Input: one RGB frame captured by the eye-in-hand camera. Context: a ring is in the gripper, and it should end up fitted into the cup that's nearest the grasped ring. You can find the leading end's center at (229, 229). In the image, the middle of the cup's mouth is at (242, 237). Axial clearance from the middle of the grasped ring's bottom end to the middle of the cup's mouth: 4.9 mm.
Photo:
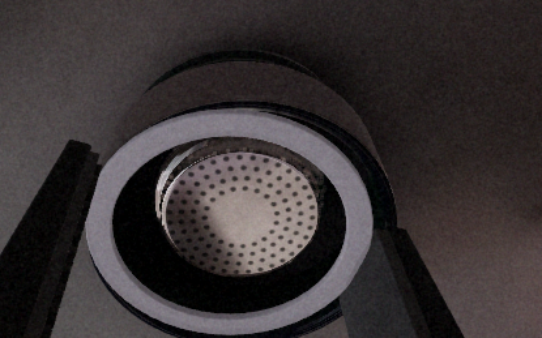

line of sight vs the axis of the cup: 40.4 degrees
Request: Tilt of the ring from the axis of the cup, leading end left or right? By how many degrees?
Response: 1.3 degrees right
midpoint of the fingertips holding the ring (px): (228, 214)
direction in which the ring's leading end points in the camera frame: [0.00, -0.46, 0.89]
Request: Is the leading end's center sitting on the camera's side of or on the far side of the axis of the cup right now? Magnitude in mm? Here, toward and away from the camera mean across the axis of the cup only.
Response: 6.5 mm to the camera's side
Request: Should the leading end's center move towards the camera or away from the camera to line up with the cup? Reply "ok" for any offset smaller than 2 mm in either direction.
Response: away
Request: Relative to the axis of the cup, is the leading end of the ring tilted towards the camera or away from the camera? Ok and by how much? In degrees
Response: 1.6 degrees towards
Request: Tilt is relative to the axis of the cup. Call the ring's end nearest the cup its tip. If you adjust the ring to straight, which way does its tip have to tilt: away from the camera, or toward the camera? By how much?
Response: Away from the camera, 1.6 degrees
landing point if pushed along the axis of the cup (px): (228, 214)
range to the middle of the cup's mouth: 14.2 cm
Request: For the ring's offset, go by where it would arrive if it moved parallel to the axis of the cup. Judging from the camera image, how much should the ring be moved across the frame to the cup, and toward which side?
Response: 2.6 mm toward the right
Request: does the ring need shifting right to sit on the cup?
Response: yes
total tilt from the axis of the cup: 2.0 degrees
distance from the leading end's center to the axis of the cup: 7.0 mm
